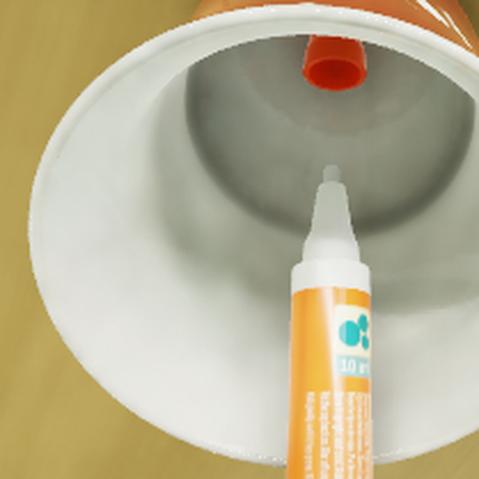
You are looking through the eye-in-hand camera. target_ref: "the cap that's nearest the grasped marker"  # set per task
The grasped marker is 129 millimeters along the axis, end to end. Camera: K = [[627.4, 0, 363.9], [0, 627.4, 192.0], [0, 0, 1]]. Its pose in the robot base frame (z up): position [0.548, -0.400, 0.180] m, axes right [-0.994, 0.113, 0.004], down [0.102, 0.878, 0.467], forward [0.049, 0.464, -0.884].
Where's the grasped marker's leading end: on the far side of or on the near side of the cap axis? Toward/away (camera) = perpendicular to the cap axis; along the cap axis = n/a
Far side
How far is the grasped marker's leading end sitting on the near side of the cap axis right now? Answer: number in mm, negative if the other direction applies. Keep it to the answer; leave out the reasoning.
-2.4
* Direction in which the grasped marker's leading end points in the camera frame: [-0.01, -0.92, 0.40]
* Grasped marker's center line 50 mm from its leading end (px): [330, 393]
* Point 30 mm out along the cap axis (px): [332, 189]
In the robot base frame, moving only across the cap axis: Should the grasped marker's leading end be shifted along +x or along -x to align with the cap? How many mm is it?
-x, 0.6 mm
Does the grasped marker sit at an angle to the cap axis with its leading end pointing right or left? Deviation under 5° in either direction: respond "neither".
neither
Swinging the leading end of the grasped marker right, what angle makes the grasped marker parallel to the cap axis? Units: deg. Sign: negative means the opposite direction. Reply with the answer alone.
0.6
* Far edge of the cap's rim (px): [334, 88]
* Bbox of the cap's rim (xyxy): [308, 59, 361, 88]
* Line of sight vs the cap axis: 57.5°
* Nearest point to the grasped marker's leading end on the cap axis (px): [333, 162]
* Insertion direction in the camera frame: [0.00, -0.93, 0.37]
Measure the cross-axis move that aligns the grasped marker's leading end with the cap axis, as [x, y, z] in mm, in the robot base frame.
[-0.6, -1.7, 1.5]
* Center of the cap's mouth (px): [334, 74]
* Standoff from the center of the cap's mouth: 23.5 mm
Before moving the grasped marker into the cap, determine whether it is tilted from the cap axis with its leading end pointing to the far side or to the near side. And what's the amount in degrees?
Far side, 1.9°
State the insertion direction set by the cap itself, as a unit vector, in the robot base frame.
[-0.07, -0.64, -0.76]
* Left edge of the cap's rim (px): [308, 73]
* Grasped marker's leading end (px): [331, 167]
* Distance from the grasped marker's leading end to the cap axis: 2.4 mm
